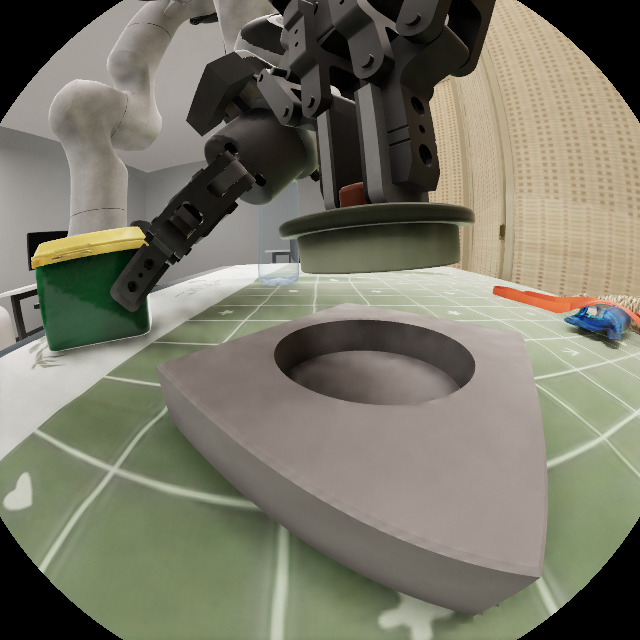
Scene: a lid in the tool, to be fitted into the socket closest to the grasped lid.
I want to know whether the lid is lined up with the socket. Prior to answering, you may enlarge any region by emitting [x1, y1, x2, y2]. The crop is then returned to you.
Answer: [190, 170, 570, 550]
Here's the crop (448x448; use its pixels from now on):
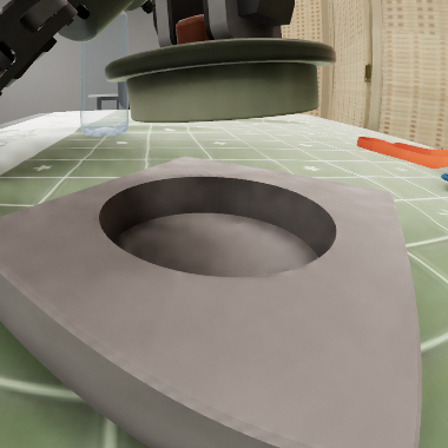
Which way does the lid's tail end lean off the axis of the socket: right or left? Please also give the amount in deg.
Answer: Left, 6.4 deg
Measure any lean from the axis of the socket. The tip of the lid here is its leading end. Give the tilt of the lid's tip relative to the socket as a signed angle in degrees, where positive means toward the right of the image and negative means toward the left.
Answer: +6.4°
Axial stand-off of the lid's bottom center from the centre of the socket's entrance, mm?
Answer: 26 mm
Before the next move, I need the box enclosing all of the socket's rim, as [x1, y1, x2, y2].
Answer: [98, 176, 336, 277]
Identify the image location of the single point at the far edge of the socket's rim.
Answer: [221, 177]
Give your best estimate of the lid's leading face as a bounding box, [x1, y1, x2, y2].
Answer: [131, 101, 318, 123]
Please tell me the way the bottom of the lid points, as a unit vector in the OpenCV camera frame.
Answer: [0.12, 0.95, 0.28]
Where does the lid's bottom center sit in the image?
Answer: [224, 109]
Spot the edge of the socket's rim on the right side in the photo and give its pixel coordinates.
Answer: [330, 215]
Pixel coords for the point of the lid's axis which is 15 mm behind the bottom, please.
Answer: [219, 52]
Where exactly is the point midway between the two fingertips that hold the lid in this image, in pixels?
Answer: [219, 25]
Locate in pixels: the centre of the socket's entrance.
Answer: [219, 209]
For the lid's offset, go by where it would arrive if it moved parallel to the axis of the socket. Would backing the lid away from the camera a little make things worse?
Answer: Yes
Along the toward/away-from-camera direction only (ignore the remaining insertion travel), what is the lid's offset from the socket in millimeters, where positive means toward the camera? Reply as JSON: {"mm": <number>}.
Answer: {"mm": -5}
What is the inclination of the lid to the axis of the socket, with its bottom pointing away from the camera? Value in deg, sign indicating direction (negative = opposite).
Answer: 1.8
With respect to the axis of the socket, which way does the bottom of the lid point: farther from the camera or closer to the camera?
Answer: Farther
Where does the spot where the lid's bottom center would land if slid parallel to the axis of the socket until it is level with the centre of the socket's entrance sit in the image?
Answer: [220, 202]
